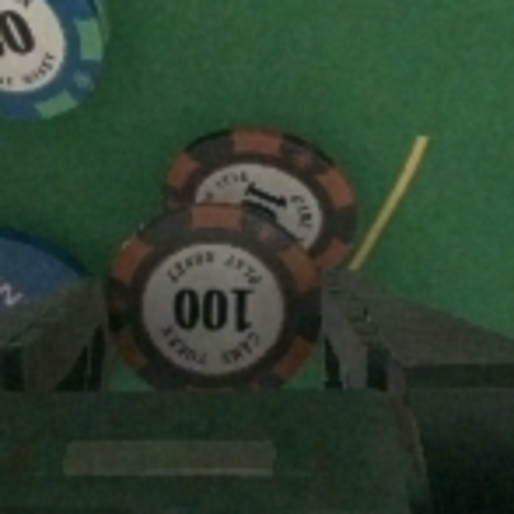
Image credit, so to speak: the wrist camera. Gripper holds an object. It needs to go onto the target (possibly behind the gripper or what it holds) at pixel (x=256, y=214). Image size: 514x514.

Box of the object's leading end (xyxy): [106, 201, 322, 400]
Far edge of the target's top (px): (236, 281)
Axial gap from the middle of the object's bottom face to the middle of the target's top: 26.1 mm
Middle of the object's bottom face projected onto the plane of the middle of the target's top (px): (241, 212)
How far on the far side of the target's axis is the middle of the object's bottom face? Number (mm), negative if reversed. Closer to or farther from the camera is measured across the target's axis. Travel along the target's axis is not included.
0.7
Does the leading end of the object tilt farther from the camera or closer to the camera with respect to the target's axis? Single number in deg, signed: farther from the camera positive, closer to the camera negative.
26
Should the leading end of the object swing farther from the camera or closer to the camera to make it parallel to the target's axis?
Closer
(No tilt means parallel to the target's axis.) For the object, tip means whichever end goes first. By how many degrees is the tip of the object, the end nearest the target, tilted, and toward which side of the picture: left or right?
5° to the left
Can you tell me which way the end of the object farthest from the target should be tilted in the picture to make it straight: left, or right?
Left
